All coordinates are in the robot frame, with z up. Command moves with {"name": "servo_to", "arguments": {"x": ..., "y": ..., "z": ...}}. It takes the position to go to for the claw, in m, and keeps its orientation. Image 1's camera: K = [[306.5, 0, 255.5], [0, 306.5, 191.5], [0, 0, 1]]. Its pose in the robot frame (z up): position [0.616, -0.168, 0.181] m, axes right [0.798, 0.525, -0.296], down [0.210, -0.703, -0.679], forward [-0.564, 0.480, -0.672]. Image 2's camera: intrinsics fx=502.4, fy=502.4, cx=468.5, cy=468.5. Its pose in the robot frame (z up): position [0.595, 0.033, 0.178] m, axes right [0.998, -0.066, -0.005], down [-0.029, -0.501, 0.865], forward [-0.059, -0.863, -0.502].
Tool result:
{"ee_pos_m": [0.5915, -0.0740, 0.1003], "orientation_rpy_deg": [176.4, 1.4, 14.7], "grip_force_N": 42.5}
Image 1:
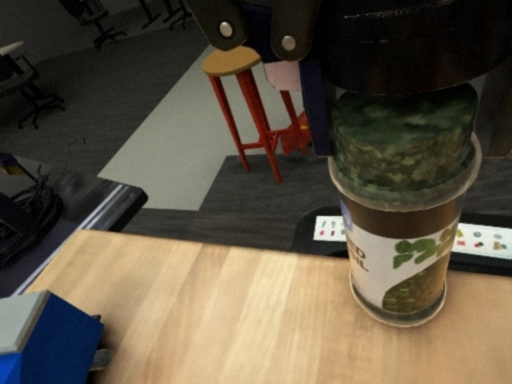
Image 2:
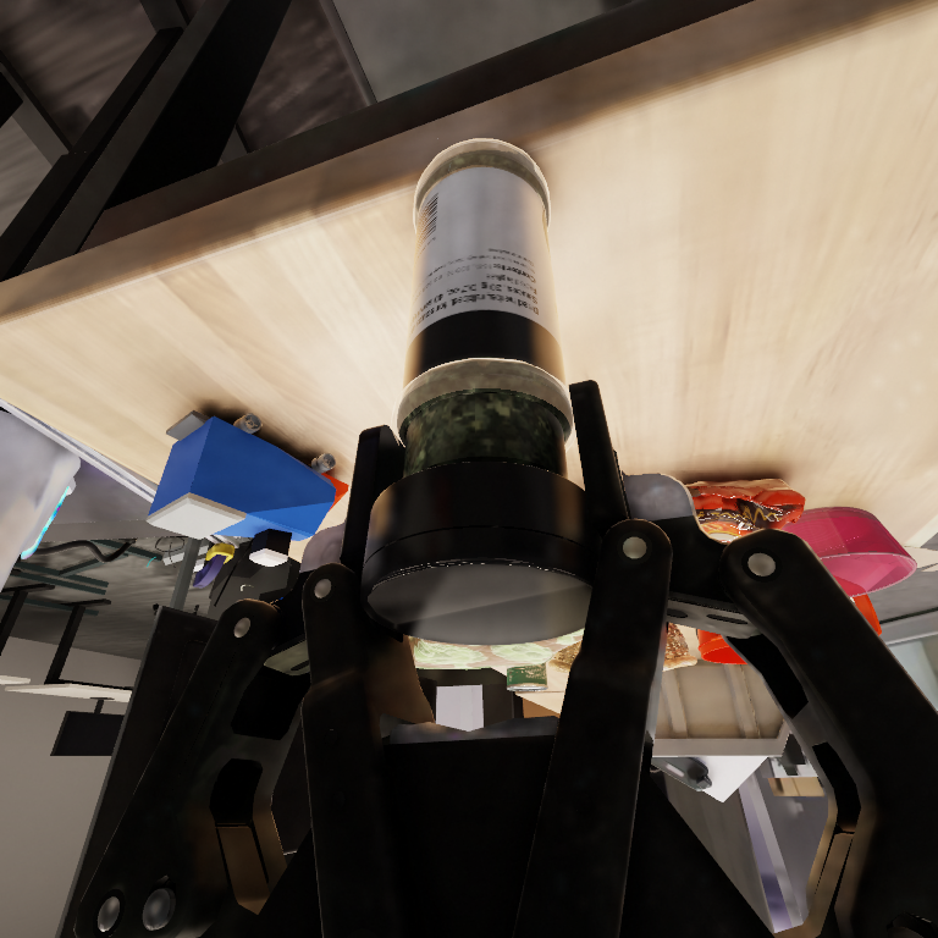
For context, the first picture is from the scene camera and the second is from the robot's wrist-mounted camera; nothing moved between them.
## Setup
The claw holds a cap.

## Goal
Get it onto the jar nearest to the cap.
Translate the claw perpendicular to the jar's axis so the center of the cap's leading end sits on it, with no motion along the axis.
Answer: {"name": "servo_to", "arguments": {"x": 0.5917, "y": -0.0825, "z": 0.1003}}
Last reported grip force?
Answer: 42.5 N
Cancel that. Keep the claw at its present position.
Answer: {"name": "servo_to", "arguments": {"x": 0.5915, "y": -0.0740, "z": 0.1003}}
